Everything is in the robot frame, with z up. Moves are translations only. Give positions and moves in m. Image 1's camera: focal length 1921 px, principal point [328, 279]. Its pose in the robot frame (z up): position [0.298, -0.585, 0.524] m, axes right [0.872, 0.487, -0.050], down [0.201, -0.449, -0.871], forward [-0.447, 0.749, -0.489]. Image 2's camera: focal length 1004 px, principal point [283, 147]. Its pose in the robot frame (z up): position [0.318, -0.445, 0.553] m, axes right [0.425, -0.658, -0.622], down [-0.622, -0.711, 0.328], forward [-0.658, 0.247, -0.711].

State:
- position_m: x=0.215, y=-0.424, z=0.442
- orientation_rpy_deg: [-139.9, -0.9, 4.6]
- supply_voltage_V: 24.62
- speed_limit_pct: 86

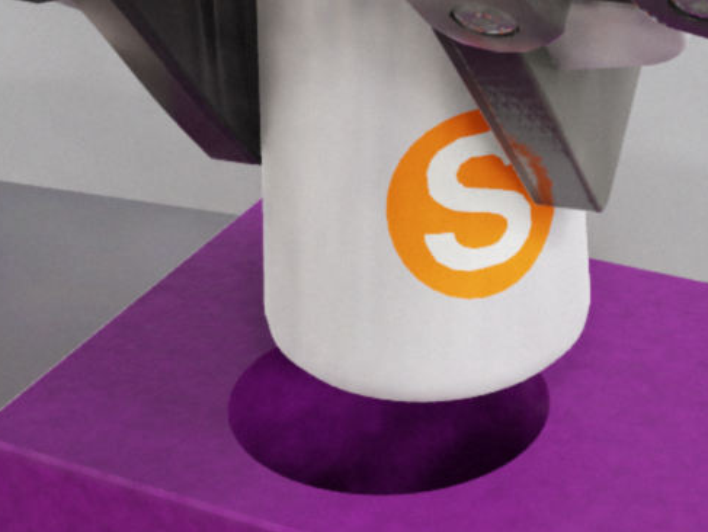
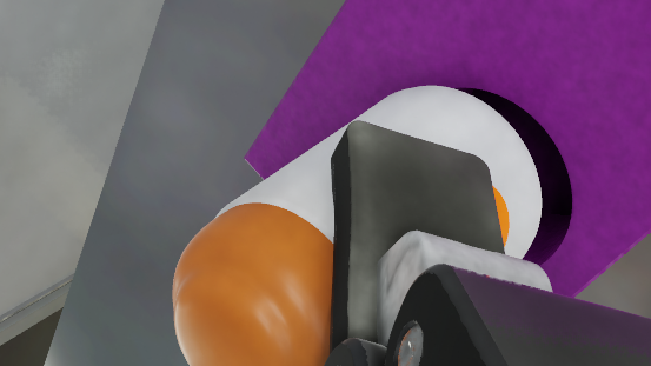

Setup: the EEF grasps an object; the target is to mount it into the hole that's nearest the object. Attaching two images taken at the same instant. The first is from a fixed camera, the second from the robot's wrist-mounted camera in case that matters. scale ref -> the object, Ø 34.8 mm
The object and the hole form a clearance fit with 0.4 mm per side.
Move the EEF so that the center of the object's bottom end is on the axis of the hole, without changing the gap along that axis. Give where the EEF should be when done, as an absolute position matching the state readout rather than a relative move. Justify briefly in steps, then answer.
Now at x=0.215, y=-0.424, z=0.442
Move by x=-0.004, y=-0.003, z=0.000
x: 0.215 - 0.004 = 0.211
y: -0.424 - 0.003 = -0.427
z: 0.442 + 0.000 = 0.442
Answer: x=0.211, y=-0.427, z=0.442
